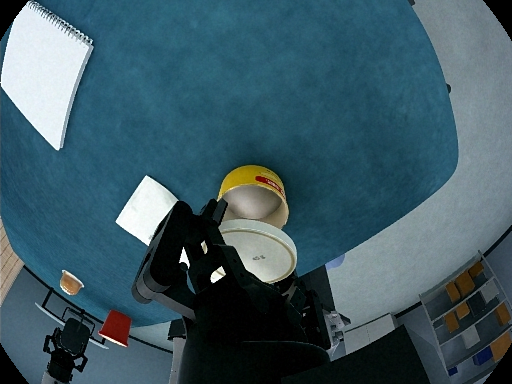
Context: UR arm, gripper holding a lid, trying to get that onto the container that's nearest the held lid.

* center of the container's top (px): (251, 215)
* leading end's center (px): (249, 252)
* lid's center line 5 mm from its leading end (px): (248, 257)
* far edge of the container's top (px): (249, 240)
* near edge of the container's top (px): (252, 183)
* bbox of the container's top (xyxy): [214, 183, 288, 240]
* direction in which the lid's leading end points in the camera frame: [0.11, -0.58, 0.80]
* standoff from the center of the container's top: 44.6 mm
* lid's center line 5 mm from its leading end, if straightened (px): (248, 257)
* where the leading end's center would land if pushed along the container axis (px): (251, 216)
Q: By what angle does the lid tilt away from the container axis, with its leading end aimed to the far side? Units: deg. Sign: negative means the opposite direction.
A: -2
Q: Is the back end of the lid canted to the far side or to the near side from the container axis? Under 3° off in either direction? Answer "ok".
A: ok
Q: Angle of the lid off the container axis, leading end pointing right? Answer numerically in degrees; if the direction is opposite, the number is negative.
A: 6
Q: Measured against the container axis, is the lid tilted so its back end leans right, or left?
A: left
